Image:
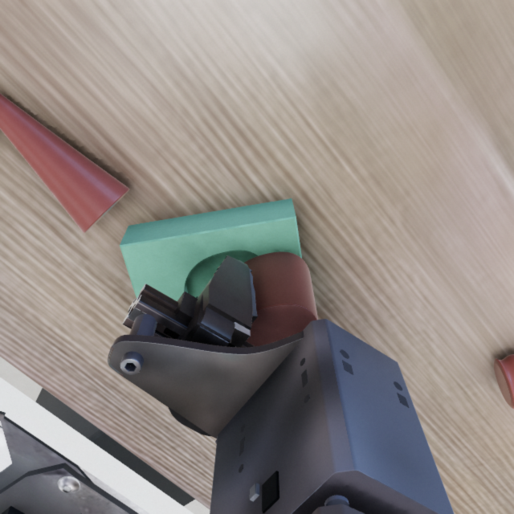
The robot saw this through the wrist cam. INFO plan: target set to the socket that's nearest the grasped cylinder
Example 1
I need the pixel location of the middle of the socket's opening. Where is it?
(227, 293)
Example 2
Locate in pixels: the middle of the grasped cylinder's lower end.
(269, 292)
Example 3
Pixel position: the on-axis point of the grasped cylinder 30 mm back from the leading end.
(273, 335)
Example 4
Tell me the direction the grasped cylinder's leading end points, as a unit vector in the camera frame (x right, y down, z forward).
[-0.02, -0.45, 0.89]
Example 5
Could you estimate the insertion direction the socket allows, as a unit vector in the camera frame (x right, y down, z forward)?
[-0.03, -0.46, 0.89]
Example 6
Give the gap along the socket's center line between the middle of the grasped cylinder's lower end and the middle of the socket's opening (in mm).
2 mm
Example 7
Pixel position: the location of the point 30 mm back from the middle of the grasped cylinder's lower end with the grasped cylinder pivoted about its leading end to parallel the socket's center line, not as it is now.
(273, 336)
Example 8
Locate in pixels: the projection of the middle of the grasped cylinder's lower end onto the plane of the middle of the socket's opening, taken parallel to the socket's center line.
(269, 290)
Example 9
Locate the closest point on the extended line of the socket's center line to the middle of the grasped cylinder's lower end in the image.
(227, 296)
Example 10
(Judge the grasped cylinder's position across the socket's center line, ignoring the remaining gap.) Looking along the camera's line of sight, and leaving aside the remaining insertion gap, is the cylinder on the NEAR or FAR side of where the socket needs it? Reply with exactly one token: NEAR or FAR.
NEAR
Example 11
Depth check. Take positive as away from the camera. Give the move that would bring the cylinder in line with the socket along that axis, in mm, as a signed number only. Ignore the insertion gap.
+1
